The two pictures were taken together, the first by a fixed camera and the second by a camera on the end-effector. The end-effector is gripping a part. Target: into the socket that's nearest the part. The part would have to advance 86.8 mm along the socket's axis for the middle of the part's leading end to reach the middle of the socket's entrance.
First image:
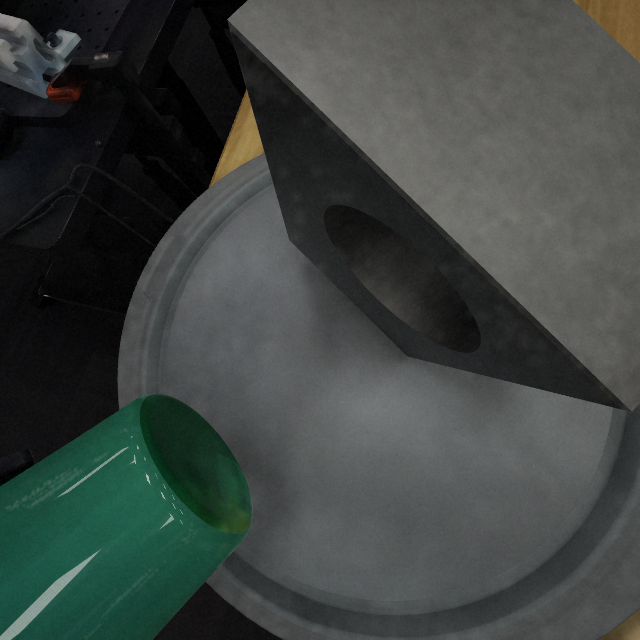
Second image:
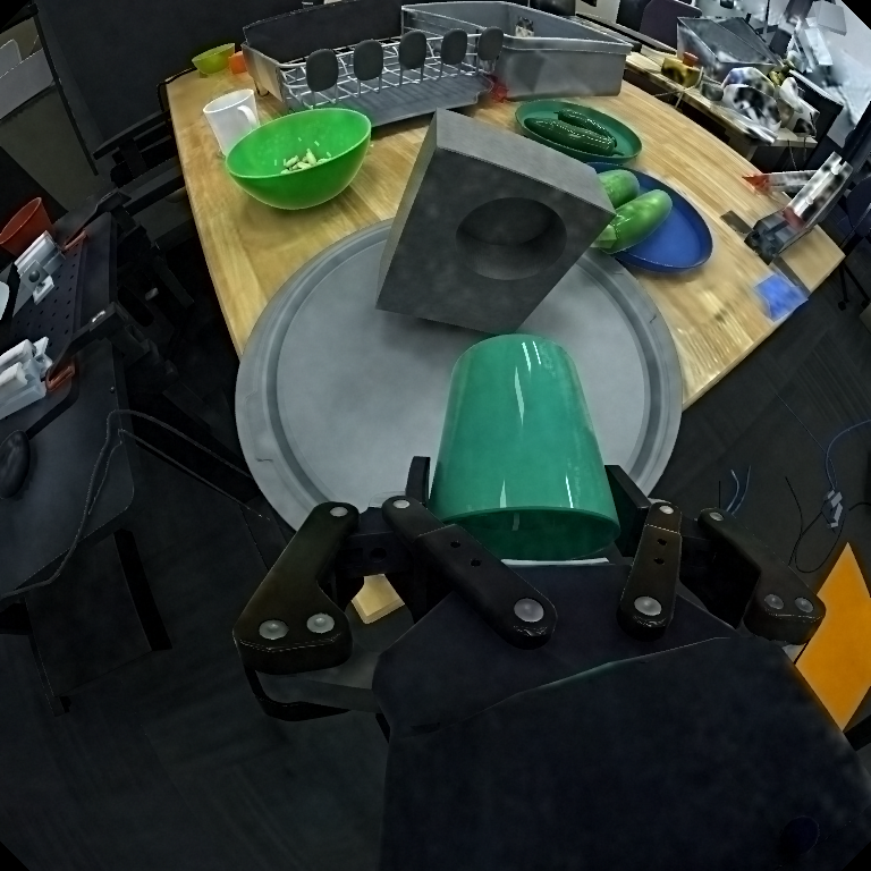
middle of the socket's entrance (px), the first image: [392, 283]
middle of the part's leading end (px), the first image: [205, 454]
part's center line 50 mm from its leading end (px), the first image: [78, 560]
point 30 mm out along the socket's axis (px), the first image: [330, 347]
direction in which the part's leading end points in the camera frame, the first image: [0.77, -0.62, 0.14]
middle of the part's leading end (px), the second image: [515, 372]
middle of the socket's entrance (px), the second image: [511, 242]
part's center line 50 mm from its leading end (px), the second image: [518, 468]
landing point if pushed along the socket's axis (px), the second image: [499, 247]
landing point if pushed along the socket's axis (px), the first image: [379, 278]
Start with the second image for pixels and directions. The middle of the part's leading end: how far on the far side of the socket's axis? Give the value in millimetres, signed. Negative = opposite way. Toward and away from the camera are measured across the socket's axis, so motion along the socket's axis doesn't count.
2.9
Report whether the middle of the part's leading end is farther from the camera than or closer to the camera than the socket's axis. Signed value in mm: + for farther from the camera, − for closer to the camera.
2.9
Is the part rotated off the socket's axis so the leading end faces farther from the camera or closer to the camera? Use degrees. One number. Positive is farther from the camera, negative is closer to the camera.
8
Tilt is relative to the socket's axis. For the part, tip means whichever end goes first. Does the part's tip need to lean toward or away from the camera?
It needs to lean toward the camera.
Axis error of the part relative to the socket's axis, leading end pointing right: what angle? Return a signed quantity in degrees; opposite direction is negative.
2
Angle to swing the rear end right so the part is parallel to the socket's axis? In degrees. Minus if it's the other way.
2
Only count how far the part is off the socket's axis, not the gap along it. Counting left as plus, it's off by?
7.2 mm
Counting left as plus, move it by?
-7.2 mm
